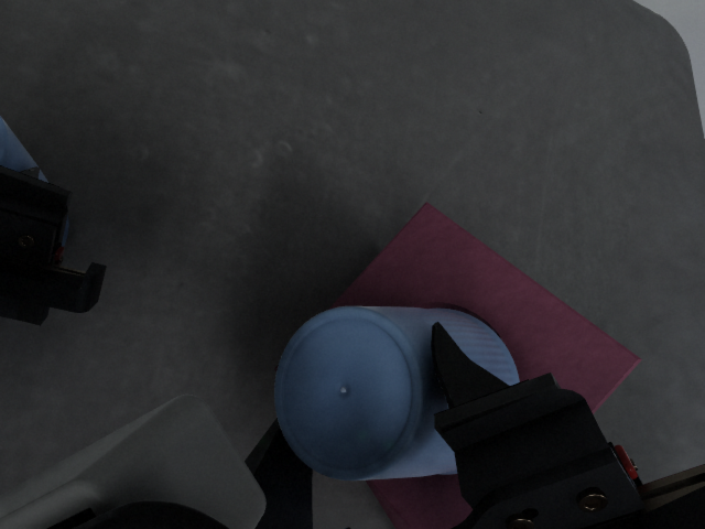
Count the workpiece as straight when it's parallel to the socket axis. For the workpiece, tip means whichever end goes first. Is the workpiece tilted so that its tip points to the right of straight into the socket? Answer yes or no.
yes
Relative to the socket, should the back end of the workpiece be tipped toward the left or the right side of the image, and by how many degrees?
Toward the right side, 8 degrees
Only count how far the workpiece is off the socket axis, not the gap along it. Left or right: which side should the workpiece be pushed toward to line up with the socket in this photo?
left
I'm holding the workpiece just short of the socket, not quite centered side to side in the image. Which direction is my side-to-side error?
Rightward.
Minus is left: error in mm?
3.5 mm
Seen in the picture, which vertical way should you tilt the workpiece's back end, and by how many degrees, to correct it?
Up, 5°
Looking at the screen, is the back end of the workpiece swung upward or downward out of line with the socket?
downward
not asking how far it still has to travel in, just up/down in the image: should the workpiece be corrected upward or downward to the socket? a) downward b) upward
b
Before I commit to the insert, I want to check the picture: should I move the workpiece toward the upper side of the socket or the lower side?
Move it toward the upper side in the picture.
